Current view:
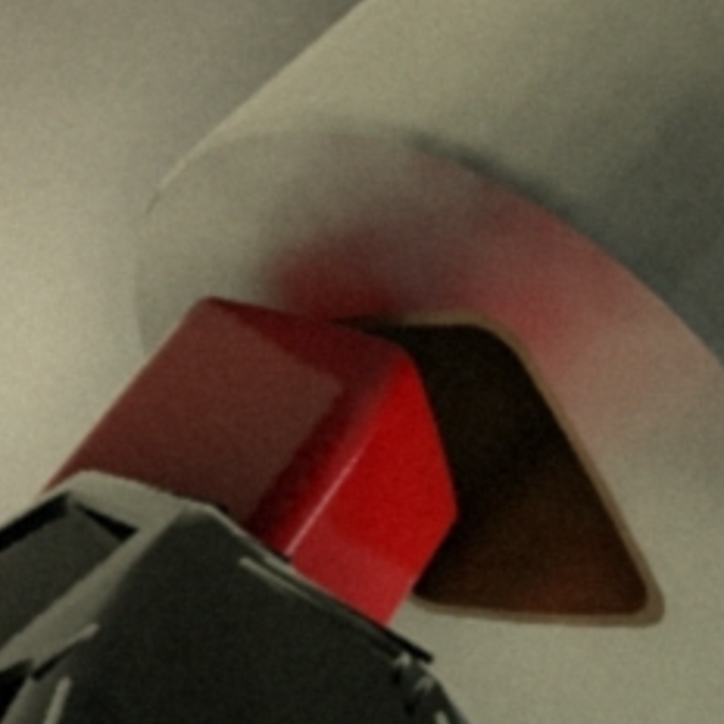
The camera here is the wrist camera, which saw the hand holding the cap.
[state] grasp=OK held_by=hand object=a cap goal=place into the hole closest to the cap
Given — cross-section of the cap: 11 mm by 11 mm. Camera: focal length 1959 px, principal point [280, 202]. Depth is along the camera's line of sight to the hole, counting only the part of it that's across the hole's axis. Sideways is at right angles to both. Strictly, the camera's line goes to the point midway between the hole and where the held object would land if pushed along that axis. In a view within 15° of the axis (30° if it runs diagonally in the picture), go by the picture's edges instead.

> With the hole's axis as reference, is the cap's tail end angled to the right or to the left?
right

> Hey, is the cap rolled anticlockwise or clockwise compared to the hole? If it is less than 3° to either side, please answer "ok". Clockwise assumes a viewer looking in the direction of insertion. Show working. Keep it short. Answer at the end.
Across its leading end, its midline runs from [219, 377] to [443, 439]
Matched to the hole, that would run from [240, 413] to [423, 399]
So it's rolled about 22° clockwise
Answer: clockwise

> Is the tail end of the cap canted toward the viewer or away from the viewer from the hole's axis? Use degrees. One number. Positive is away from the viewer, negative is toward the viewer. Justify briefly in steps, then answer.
If it were straight, the cap would be seen about 57° from end-on
It's seen about 59° from end-on
Its tail end leans 59 - 57 = 2° away from the viewer, so its leading end points toward the viewer
Answer: 2
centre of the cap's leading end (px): [327, 407]
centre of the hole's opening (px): [449, 474]
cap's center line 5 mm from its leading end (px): [263, 495]
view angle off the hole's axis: 56°
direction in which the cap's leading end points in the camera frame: [0.52, -0.64, 0.57]
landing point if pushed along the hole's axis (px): [344, 388]
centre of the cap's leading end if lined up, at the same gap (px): [432, 494]
